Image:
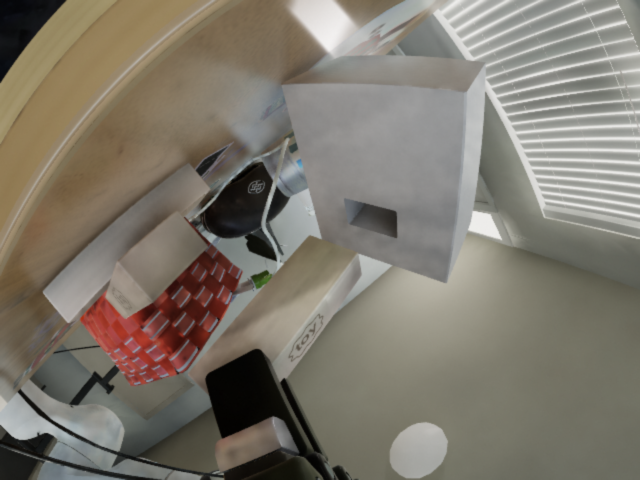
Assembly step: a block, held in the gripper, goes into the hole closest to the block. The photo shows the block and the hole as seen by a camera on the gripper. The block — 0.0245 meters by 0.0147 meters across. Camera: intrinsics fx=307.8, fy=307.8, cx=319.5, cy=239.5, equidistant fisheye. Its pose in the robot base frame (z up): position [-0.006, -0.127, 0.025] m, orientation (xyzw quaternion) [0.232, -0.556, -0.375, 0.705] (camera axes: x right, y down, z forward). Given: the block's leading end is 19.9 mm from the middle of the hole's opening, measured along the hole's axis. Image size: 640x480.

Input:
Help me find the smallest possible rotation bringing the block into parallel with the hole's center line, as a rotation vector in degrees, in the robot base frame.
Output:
[0, 0, -2]
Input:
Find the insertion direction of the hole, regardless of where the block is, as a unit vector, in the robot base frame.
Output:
[-0.62, -0.78, 0.00]
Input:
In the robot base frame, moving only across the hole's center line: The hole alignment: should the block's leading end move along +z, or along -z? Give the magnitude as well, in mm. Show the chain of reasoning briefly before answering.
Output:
Move right ≈ 2.4 mm, along [0.32, -0.25, 0.91]
Move to the far side ≈ -9.0 mm, along [-0.71, 0.57, 0.41]
z: 2.4 × 0.91 + -9.0 × 0.41 = -1.5 mm
Final answer: -z, 1.5 mm
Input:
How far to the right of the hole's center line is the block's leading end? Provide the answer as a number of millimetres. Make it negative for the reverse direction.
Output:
-2.4
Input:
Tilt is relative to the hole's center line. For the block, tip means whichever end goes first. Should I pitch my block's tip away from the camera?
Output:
Yes.
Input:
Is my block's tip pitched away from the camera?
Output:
No.
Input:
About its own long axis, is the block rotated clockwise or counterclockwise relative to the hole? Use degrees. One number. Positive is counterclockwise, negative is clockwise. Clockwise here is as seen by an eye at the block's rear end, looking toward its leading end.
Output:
0
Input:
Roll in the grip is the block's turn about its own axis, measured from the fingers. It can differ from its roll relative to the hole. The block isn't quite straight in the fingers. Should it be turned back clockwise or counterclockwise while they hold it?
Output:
It should be turned back counterclockwise, 5 degrees.
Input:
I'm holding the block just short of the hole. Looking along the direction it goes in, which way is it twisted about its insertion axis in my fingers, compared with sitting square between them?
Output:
Clockwise
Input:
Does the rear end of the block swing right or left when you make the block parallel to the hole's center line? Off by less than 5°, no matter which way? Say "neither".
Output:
neither
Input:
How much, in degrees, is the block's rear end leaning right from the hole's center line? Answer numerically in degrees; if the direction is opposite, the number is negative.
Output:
0
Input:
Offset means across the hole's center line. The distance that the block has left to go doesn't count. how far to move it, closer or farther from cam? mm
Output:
closer, 9.0 mm
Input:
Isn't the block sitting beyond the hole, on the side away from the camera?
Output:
Yes
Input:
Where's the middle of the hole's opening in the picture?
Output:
x=370, y=218
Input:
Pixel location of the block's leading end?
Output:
x=335, y=254
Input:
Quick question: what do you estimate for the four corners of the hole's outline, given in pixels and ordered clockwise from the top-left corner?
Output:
x=343, y=197, x=396, y=211, x=397, y=238, x=348, y=224
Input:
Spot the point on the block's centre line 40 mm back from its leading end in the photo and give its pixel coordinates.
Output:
x=277, y=328
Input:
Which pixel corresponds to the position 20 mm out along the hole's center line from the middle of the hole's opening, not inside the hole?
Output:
x=347, y=248
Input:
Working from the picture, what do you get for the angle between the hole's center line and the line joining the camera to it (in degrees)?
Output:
49°
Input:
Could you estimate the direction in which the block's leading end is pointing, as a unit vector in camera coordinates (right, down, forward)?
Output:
[0.56, -0.66, 0.50]
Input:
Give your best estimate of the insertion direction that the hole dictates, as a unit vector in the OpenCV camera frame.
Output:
[0.55, -0.65, 0.52]
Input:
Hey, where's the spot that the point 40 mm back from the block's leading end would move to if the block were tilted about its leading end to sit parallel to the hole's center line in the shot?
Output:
x=277, y=327
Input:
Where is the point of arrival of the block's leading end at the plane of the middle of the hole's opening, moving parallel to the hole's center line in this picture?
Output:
x=358, y=225
